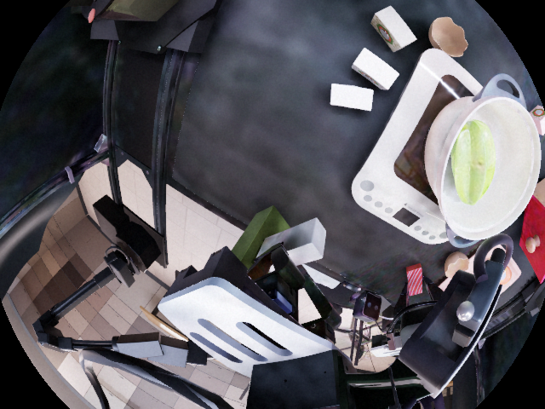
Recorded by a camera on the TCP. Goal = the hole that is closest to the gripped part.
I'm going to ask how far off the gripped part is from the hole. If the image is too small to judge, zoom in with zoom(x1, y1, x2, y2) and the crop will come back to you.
zoom(230, 190, 350, 310)
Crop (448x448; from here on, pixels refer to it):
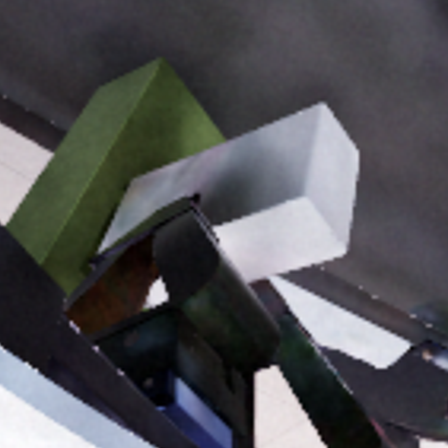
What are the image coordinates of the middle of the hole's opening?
[126, 248]
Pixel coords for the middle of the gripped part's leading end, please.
[132, 243]
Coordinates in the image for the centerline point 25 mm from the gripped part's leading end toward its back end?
[198, 222]
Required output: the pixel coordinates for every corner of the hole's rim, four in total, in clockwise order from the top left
[127, 181], [167, 229], [125, 319], [79, 269]
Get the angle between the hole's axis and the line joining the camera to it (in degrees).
49.1
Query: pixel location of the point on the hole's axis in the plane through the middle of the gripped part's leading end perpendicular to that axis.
[129, 247]
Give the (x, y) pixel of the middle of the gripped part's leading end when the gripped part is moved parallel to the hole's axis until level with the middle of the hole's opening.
[129, 244]
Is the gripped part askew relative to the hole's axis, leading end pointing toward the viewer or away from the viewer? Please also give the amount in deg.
0.7 degrees toward
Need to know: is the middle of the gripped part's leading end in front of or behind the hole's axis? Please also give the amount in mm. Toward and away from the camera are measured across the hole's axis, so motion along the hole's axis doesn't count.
1.9 mm behind
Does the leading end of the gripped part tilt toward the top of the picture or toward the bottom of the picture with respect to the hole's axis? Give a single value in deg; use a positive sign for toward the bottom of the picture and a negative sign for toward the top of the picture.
1.2
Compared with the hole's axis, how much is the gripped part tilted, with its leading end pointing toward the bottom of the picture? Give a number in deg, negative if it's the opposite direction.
1.2
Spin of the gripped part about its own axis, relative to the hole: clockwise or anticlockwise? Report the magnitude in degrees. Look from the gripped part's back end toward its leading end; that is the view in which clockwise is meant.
1.5 degrees anticlockwise
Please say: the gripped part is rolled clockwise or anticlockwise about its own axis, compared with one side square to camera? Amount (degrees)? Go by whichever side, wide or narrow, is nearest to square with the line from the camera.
36.0 degrees anticlockwise
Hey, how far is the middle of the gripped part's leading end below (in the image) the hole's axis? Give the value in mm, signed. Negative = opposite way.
-0.9
